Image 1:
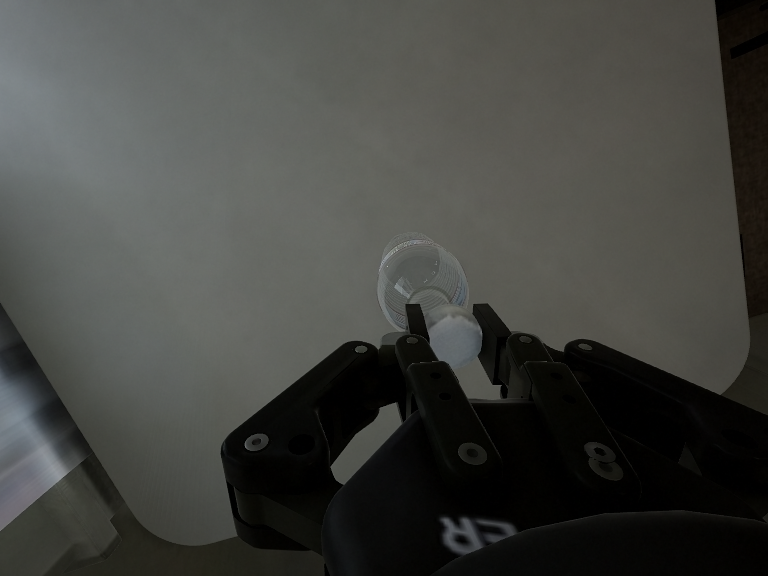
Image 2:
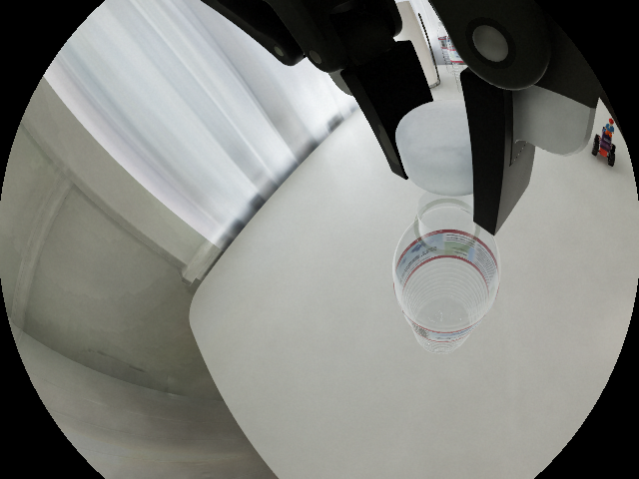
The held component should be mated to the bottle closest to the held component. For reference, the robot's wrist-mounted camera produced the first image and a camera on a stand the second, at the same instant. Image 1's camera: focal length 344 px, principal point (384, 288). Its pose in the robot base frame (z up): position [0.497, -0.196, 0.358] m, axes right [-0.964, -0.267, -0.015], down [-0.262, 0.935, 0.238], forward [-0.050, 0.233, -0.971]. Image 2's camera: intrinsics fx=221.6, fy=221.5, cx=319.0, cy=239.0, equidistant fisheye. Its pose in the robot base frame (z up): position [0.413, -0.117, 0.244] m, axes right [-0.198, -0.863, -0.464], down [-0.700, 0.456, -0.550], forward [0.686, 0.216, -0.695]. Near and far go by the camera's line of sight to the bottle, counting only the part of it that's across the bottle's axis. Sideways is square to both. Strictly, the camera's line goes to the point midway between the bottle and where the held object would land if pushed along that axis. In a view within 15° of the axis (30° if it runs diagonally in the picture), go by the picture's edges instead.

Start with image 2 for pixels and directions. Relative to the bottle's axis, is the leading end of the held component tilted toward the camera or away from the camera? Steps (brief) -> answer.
If it were straight, the held component would be seen about 53° from end-on
It's seen about 49° from end-on
Its tail end leans 53 - 49 = 4° toward the camera, so its leading end points away from the camera
Answer: away

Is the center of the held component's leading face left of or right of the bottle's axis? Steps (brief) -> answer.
Leading end at (452, 157), bottle at (446, 206)
Gap along the axis ≈ 24.0 mm
Pushed straight on, it lands at (455, 214)
Its miss has a component of 9.4 px right
Scale that way ≈ 2.69 px/mm
Offset = 9.4 / 2.69 = 3.5 mm
Answer: right

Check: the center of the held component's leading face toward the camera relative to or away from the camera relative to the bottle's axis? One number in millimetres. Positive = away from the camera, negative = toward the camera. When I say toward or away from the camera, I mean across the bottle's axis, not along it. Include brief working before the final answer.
Image 2: leading end at (452, 157), bottle at (446, 206)
Image 1: leading end at (447, 331), bottle at (431, 315)
Let g be the gap along the axis, d the offset away from image 2's camera, and s the offset to the right in image 2
s ≈ 3.5 mm
In image 2 it looks 13.2 mm out along the axis: 0.66 g + 0.75 d - 0.02 s = 13.2
In image 1 it looks 10.0 mm out along the axis: 0.33 g - 0.89 d - 0.31 s = 10.0
Solving: g = 24.1 mm, d = -3.5 mm
Answer: -3.5

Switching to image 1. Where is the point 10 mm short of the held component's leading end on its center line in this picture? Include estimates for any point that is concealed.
(452, 341)

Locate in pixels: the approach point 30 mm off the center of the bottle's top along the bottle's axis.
(439, 335)

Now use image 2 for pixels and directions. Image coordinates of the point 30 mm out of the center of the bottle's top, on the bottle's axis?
(436, 133)

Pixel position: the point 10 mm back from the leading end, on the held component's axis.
(447, 127)

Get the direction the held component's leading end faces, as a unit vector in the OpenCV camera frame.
[0.50, 0.49, 0.71]

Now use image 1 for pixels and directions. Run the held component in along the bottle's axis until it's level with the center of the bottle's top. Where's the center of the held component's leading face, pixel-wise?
(440, 315)

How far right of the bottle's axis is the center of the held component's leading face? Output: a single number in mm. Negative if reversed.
+4.4
